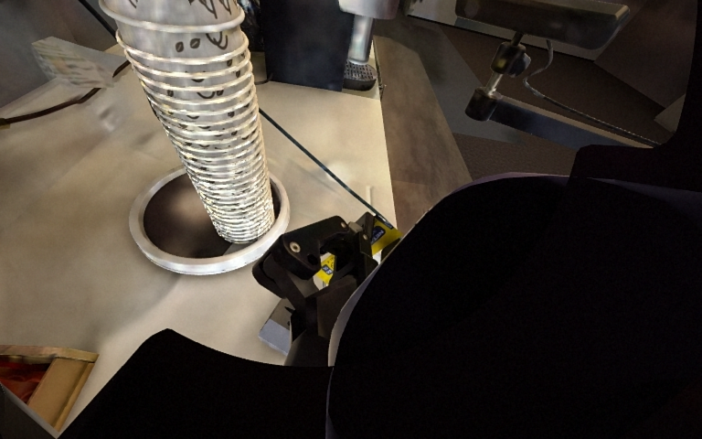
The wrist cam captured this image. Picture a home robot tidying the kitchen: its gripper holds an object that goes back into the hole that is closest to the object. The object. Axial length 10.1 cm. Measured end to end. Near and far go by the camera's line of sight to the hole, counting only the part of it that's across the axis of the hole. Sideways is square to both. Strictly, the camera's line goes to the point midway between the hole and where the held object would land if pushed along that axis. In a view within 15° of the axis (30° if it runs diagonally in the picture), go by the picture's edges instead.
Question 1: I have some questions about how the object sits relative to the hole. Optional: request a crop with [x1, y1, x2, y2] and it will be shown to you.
[260, 190, 420, 350]
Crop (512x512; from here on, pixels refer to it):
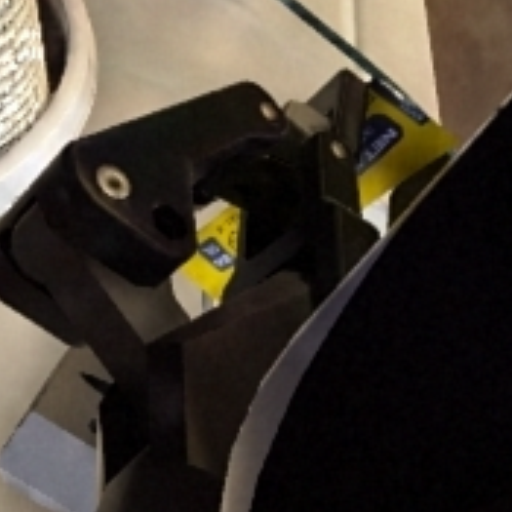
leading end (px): (198, 285)
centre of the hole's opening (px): (113, 393)
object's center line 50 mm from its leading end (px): (297, 205)
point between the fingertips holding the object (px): (380, 137)
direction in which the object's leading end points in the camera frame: [-0.65, 0.59, 0.48]
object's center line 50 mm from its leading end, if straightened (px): (279, 184)
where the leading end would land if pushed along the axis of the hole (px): (109, 395)
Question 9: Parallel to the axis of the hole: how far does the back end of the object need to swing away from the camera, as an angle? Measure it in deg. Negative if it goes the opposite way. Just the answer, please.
2
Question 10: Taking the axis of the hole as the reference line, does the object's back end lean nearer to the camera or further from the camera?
nearer
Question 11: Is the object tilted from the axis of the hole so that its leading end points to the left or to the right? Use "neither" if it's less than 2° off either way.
left
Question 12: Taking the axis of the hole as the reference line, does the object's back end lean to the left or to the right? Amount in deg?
right, 9°
